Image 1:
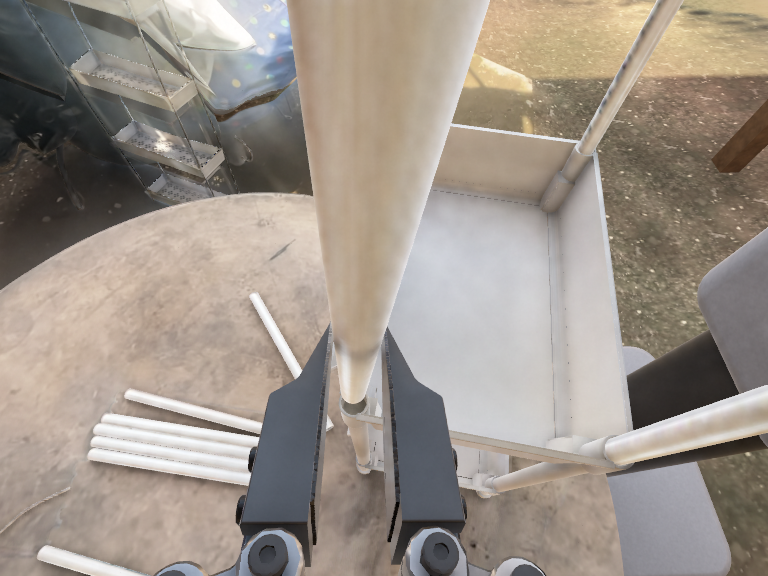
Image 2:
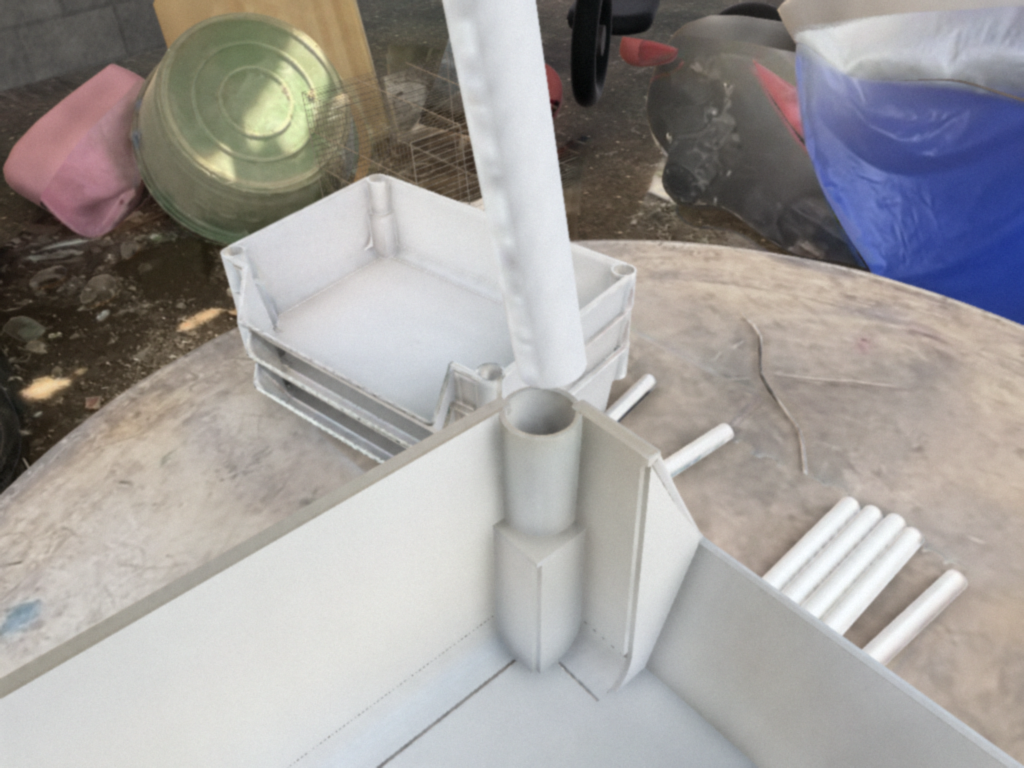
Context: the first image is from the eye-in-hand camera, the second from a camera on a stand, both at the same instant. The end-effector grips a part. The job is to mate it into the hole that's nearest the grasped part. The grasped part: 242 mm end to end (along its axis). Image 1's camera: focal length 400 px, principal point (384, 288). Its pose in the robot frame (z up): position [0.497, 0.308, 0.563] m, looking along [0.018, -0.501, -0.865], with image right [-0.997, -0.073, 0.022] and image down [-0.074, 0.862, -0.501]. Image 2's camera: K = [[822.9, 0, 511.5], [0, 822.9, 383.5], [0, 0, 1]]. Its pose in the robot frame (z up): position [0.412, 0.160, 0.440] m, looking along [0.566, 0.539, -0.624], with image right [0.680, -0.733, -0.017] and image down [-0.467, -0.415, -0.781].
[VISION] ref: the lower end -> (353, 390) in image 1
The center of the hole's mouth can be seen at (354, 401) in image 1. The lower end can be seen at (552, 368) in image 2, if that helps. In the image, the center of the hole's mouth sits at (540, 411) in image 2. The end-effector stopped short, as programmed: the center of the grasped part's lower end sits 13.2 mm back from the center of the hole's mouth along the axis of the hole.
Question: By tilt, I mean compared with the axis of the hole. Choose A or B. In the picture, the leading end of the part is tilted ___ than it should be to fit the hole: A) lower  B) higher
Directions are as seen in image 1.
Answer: B
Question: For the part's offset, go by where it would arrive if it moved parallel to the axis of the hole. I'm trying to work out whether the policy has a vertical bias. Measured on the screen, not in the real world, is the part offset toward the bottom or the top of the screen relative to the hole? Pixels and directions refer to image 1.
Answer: Top
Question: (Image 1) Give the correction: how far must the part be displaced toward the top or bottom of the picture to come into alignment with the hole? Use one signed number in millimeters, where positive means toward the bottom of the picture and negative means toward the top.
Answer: +3 mm
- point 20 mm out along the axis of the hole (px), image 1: (352, 392)
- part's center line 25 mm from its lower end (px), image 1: (353, 384)
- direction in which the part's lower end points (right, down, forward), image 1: [-0.08, 0.37, 0.93]
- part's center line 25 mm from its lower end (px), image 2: (533, 260)
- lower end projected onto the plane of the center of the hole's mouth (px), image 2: (551, 416)
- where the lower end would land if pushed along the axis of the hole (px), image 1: (354, 396)
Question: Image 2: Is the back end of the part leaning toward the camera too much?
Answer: No
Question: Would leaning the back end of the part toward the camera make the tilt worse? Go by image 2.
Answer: No
